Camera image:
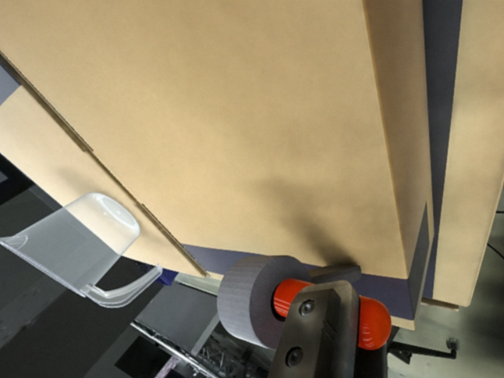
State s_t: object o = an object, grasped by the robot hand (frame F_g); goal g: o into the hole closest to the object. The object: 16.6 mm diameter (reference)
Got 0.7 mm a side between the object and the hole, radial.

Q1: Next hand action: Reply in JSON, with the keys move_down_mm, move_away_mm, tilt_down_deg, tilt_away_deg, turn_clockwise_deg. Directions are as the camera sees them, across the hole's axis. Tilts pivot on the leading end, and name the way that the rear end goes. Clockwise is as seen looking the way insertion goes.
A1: {"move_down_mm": 1.9, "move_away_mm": 1.5, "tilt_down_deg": -7, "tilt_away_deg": 3, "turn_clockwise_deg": 0}
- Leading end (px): [287, 296]
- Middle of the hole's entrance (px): [285, 300]
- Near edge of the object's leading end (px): [273, 294]
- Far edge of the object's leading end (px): [300, 298]
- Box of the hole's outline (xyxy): [270, 280, 298, 321]
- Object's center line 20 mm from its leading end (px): [320, 307]
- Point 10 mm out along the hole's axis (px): [301, 303]
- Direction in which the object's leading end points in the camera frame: [-0.66, 0.01, 0.75]
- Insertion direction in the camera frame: [-0.72, 0.11, 0.69]
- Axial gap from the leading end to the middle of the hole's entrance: 2.7 mm
